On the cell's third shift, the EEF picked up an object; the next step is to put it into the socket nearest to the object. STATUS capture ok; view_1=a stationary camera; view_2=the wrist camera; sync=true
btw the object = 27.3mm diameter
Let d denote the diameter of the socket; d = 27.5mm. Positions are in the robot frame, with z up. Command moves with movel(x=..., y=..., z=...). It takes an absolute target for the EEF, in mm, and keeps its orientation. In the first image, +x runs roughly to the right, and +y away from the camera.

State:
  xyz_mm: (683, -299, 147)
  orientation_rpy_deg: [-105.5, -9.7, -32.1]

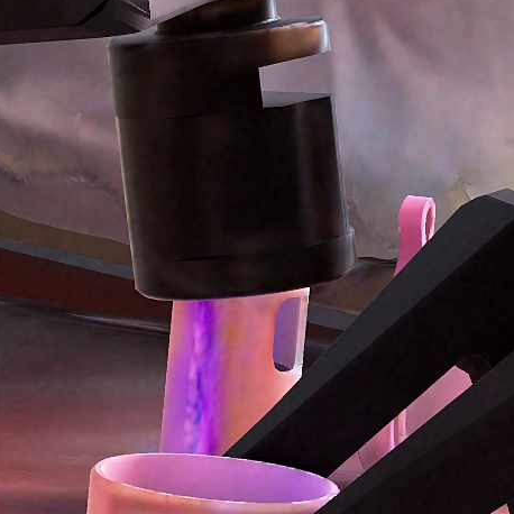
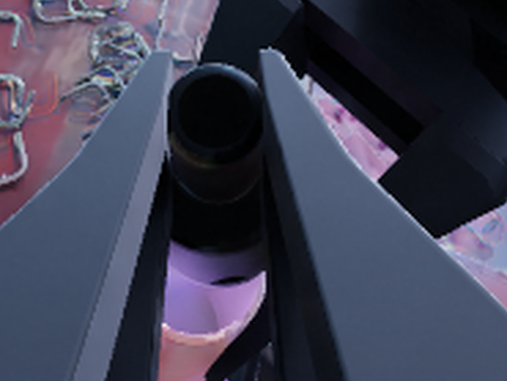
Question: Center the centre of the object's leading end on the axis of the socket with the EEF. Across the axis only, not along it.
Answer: movel(x=681, y=-300, z=147)
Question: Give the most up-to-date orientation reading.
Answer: [-105.5, -9.7, -32.1]
